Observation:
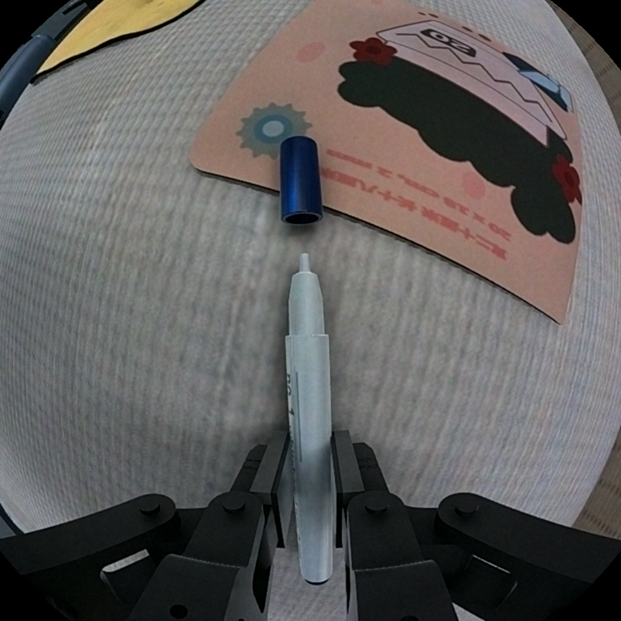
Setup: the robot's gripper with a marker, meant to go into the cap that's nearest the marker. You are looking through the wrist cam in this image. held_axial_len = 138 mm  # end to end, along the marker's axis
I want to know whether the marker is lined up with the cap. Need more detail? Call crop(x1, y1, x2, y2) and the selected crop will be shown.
crop(200, 170, 400, 370)
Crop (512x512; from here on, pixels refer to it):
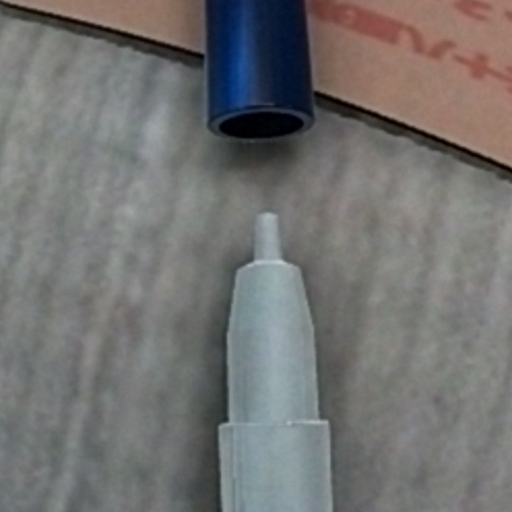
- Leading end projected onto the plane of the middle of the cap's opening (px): (261, 120)
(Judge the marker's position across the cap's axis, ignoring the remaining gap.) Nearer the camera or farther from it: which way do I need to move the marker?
Farther from it.
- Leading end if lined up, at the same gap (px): (266, 219)
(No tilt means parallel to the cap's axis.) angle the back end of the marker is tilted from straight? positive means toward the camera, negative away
+5°
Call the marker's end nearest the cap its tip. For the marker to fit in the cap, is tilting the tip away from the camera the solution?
No
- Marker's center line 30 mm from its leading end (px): (274, 451)
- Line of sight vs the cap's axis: 71 degrees
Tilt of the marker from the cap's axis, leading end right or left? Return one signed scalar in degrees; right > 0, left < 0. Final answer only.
+1
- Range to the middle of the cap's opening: 9.5 cm
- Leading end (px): (266, 216)
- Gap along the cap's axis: 13.1 mm
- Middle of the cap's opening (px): (261, 126)
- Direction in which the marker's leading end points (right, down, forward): [-0.04, -1.00, 0.07]
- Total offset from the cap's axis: 2.3 mm
